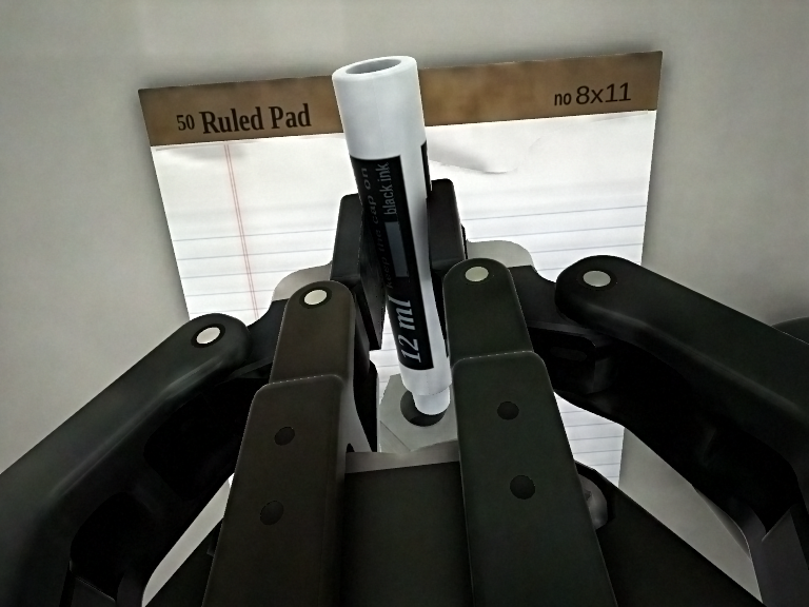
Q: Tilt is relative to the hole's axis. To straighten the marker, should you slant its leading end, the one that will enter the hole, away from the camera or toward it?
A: away

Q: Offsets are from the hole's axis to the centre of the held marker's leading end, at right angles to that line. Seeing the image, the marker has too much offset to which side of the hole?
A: The right

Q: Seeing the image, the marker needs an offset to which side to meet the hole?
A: The left

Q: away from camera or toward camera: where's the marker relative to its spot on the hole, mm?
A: toward camera, 9 mm

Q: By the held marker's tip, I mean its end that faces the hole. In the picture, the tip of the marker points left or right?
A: right

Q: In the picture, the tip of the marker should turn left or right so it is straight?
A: left
